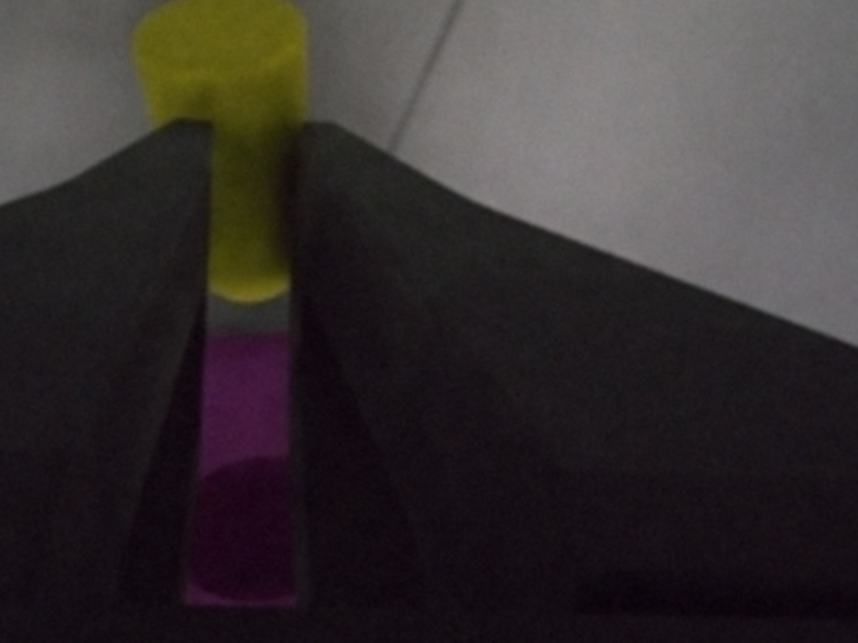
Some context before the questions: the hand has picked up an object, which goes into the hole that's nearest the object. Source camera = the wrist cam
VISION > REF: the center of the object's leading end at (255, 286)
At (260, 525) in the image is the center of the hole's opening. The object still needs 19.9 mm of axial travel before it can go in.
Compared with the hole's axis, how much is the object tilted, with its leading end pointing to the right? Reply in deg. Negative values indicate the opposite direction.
-1
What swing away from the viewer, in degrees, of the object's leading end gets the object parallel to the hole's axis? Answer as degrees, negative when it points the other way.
+1
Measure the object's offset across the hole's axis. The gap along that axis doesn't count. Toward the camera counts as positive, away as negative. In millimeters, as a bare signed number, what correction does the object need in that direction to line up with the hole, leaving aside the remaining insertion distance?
7.9
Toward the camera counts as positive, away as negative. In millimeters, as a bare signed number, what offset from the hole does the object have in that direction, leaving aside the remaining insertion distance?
-7.9
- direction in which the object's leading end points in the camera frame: [0.09, 0.82, 0.57]
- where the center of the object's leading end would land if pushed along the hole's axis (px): (281, 454)
